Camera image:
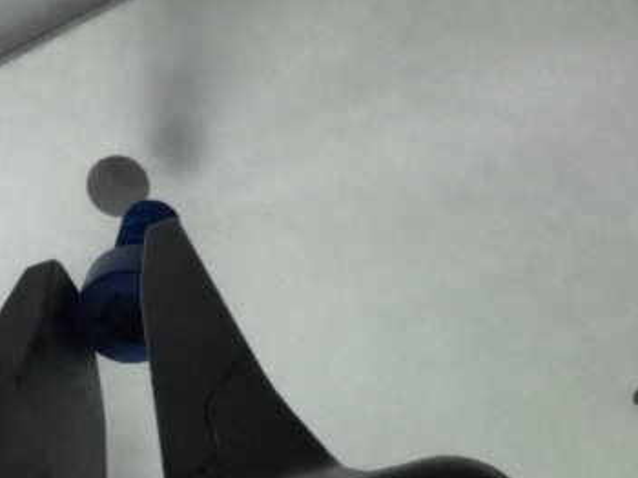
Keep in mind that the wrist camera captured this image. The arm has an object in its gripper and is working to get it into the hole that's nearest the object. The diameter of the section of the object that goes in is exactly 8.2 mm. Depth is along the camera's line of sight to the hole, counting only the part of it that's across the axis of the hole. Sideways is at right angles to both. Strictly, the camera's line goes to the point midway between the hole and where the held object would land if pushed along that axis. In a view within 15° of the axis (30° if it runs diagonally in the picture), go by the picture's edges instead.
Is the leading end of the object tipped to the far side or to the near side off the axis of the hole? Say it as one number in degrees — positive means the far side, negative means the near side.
-2.2
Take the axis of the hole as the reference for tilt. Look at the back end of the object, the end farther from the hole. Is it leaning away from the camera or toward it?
Away
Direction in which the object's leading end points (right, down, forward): [0.18, -0.36, 0.91]
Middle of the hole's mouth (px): x=118, y=186
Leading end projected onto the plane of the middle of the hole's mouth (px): x=161, y=207
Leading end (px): x=151, y=225
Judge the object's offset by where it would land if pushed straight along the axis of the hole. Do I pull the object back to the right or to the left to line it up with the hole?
left
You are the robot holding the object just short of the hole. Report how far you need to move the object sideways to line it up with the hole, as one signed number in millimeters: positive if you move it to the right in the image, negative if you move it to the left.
-6.9 mm
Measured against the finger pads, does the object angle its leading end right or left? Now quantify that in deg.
0.1° right
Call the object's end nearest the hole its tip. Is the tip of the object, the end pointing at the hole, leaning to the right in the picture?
No
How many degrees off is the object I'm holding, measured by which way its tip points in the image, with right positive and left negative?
-5.0°
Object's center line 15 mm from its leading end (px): x=139, y=271
